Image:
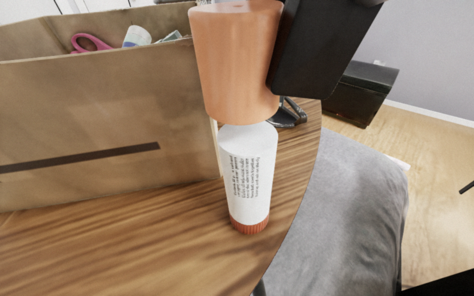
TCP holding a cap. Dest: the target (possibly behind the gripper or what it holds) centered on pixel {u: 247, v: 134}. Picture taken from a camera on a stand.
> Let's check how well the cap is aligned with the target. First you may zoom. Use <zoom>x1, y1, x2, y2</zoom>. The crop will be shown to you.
<zoom>140, 0, 370, 230</zoom>
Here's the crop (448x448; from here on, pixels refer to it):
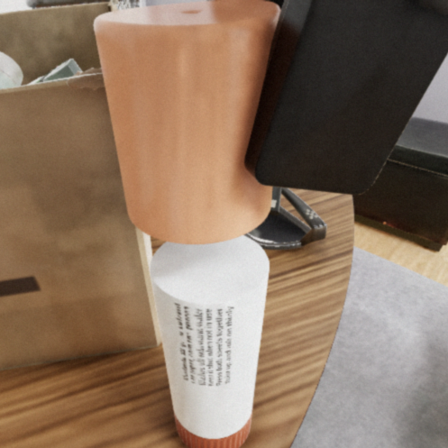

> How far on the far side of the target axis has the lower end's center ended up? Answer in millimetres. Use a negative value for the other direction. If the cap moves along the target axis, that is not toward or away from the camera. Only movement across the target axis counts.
-0.9

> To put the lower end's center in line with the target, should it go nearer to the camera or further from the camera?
further
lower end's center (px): (198, 203)
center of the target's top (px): (208, 261)
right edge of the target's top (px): (269, 259)
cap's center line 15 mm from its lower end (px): (195, 122)
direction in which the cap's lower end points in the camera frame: [0.05, 0.72, 0.69]
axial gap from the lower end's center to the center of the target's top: 15.3 mm
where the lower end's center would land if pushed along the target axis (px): (201, 264)
